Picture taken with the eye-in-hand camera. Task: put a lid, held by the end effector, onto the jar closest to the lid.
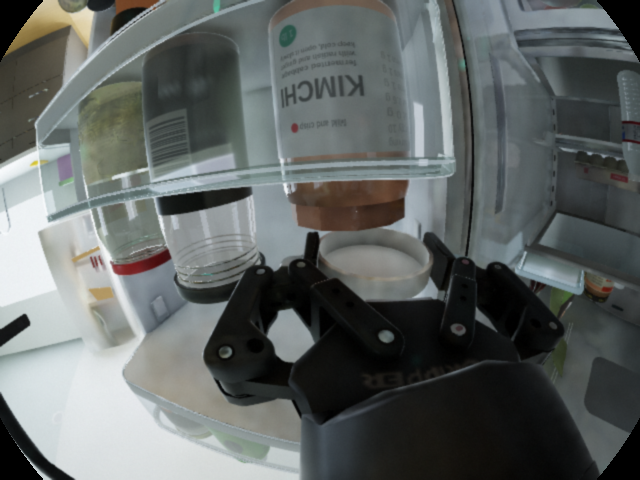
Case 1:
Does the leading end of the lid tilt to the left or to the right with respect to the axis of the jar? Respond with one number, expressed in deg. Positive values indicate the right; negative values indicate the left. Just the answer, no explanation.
5
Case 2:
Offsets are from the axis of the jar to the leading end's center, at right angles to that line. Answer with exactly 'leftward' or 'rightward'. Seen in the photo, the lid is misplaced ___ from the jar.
rightward
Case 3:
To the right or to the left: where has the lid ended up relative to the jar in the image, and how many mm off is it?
To the right, 15.1 mm
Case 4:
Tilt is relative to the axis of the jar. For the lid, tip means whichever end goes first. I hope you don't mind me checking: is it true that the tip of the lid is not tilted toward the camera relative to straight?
No
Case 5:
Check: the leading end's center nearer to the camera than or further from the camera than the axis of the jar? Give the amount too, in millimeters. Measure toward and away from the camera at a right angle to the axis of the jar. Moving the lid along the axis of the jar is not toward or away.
Can't tell exactly from this view: probably between 3.0 mm nearer and 7.0 mm further. I'd look again from closer, or from another side.
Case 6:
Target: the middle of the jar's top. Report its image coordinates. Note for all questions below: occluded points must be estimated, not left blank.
(348, 213)
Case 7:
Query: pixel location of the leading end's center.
(374, 247)
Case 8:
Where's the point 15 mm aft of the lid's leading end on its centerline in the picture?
(372, 268)
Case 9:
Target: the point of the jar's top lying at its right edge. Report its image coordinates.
(404, 212)
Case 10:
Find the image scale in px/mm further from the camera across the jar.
0.4
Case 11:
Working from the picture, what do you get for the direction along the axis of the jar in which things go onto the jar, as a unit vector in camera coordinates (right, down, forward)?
[-0.09, -0.94, -0.34]
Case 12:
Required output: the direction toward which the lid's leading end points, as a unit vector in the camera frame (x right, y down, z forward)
[0.00, -0.91, -0.41]
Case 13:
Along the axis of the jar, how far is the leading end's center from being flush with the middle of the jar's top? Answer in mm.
21.5 mm
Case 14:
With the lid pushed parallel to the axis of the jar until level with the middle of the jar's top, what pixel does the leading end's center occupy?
(374, 213)
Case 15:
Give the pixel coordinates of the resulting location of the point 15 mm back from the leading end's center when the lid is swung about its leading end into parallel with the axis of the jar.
(374, 269)
